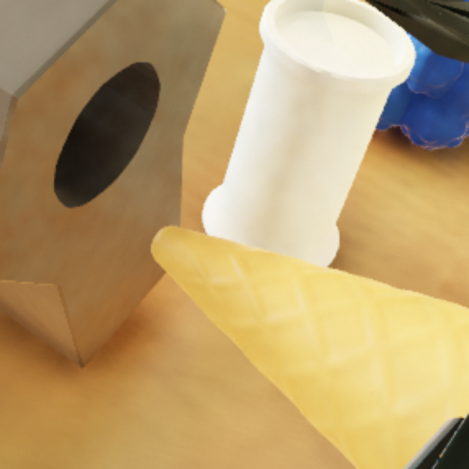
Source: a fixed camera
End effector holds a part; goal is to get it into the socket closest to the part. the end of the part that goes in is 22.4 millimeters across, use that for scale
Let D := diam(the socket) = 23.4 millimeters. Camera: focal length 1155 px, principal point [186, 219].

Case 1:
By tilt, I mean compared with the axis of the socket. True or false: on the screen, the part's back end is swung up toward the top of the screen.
True

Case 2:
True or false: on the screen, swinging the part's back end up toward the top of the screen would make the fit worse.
True

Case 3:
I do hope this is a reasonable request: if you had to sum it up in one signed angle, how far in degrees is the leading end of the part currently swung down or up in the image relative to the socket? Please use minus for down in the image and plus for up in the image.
-2°

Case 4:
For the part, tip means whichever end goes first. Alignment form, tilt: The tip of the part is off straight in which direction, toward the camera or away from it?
The tip is off straight by 8° away from the camera.

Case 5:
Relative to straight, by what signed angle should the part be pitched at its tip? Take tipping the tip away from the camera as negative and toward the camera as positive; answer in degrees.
+8°

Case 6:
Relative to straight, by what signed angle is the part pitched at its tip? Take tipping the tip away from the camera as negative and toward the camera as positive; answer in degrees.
-8°

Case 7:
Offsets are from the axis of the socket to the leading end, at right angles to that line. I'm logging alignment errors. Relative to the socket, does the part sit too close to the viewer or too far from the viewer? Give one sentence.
It sits too far from the viewer.

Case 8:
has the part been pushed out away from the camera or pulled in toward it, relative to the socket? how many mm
pushed out away from the camera, 7.8 mm

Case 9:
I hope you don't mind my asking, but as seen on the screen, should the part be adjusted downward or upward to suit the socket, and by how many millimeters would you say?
Upward, 8.4 mm
